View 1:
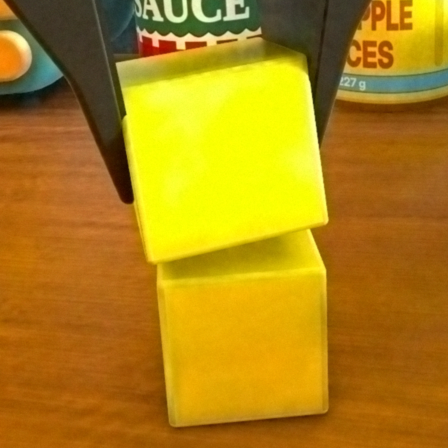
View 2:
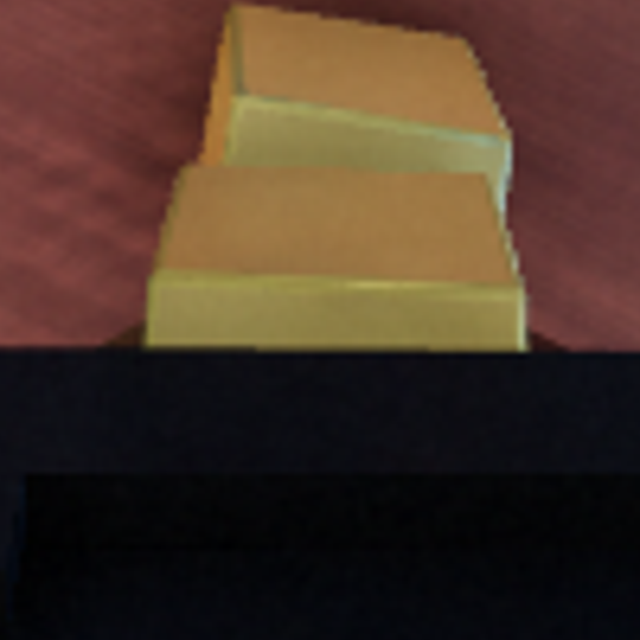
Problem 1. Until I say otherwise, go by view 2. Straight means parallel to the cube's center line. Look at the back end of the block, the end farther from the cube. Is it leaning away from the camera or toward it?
Toward it

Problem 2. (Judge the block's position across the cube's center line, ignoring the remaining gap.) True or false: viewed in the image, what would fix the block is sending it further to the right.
True

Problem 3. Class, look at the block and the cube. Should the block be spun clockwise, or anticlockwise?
clockwise

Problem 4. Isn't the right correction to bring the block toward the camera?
Yes

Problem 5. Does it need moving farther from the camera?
No.

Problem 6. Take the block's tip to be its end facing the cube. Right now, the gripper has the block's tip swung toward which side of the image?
Right

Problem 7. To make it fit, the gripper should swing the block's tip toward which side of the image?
Left
